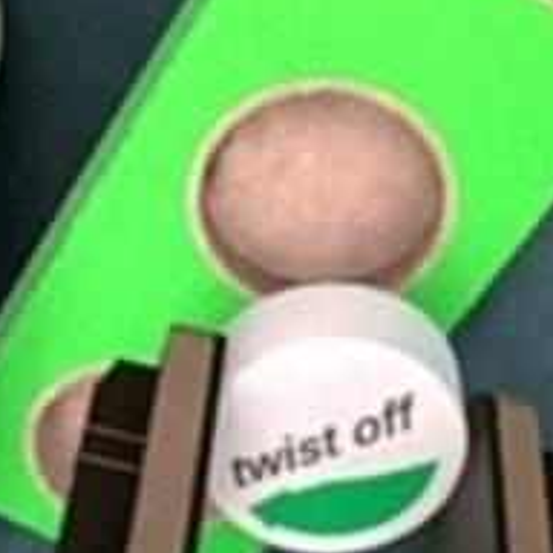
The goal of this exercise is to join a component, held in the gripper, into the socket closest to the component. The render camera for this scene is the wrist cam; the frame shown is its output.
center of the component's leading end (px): [328, 396]
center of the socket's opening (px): [321, 204]
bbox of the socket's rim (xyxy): [198, 90, 444, 308]
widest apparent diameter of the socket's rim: 247 px
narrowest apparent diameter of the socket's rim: 217 px
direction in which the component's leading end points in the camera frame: [0.05, -0.40, 0.92]
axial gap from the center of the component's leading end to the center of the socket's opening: 27 mm
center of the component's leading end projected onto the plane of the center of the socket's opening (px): [328, 284]

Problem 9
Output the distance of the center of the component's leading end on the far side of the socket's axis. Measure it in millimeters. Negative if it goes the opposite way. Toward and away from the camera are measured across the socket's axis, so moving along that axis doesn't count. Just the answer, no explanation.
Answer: +13

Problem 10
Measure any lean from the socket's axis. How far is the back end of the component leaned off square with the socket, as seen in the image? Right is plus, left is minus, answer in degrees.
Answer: 3°

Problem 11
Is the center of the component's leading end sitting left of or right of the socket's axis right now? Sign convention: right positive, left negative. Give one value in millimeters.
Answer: +1
